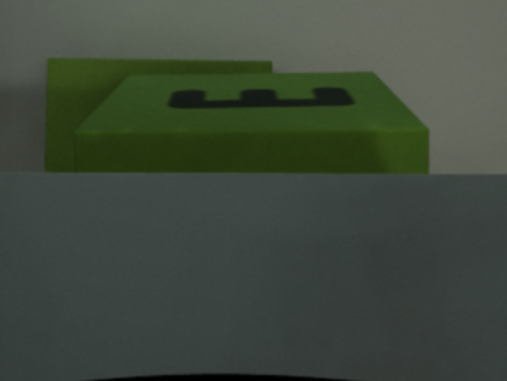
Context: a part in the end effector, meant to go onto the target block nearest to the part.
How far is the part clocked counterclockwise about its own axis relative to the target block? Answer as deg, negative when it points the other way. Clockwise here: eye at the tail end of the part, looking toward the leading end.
2
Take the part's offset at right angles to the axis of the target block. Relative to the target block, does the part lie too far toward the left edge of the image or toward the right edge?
It lies too far toward the right edge.
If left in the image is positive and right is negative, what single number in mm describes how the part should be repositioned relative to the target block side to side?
+20.3 mm
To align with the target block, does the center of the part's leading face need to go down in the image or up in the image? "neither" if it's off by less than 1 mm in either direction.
up
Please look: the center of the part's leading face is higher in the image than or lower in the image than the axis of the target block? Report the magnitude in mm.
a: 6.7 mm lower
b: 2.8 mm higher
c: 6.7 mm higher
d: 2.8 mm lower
d
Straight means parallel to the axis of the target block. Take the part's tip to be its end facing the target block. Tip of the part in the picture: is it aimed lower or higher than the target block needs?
higher
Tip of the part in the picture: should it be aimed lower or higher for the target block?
lower
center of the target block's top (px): (157, 173)
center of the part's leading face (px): (252, 192)
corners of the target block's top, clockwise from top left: (47, 55), (274, 60), (270, 294), (39, 285)
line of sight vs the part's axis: 18 degrees
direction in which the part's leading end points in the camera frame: [0.06, -0.11, 0.99]
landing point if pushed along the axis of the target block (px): (251, 186)
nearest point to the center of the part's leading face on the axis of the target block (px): (152, 178)
